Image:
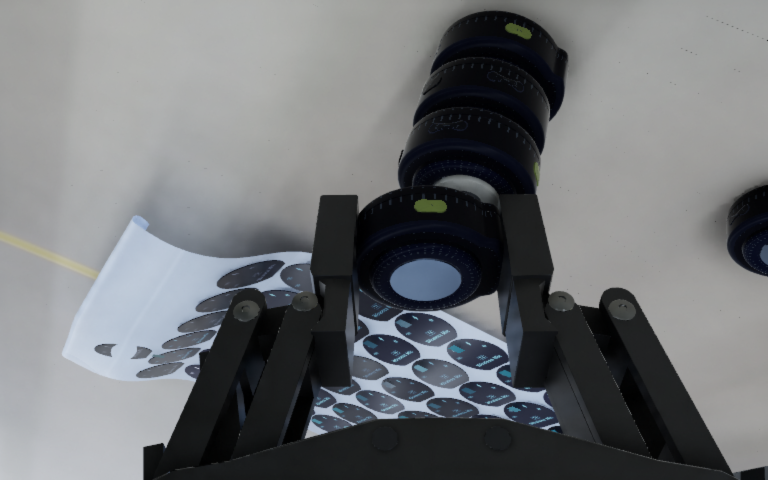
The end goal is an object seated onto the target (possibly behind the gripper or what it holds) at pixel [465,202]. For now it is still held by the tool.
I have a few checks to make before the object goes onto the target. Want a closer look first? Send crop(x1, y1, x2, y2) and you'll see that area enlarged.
crop(320, 100, 560, 340)
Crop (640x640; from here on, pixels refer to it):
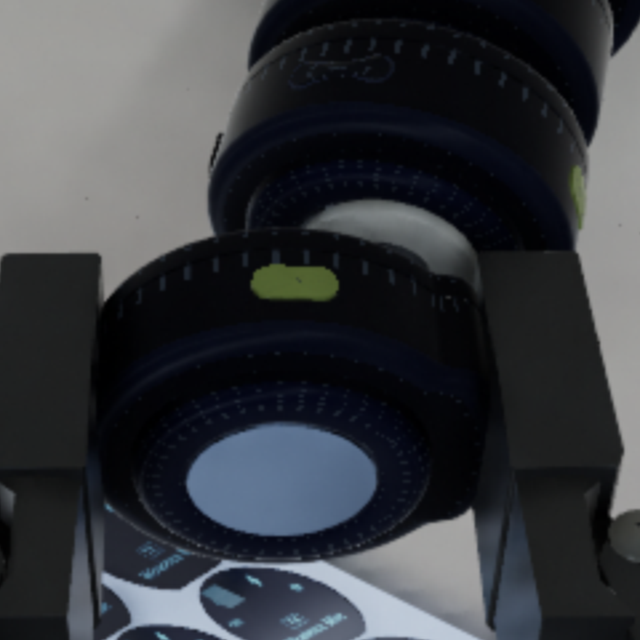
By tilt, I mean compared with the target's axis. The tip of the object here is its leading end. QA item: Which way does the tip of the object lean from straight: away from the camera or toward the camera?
The tip leans 6° away from the camera.
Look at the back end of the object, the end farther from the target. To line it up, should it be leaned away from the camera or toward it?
Away
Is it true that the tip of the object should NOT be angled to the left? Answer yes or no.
yes
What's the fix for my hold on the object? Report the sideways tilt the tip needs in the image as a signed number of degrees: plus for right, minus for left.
13°
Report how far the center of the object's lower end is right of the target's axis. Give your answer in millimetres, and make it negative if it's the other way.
-5.7
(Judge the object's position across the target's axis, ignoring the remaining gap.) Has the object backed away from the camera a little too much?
Yes
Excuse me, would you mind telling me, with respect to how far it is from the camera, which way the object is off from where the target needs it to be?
Too far from the camera
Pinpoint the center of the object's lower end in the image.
[289, 353]
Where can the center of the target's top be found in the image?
[386, 272]
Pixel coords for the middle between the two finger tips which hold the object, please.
[289, 363]
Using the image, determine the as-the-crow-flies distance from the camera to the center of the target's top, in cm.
15.4 cm
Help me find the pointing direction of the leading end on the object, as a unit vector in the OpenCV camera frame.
[0.01, -0.78, 0.62]
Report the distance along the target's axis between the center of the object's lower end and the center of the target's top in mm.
7.5 mm
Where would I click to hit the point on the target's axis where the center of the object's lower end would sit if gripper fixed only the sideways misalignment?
[367, 350]
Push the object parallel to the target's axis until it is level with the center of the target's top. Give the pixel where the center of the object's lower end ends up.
[310, 276]
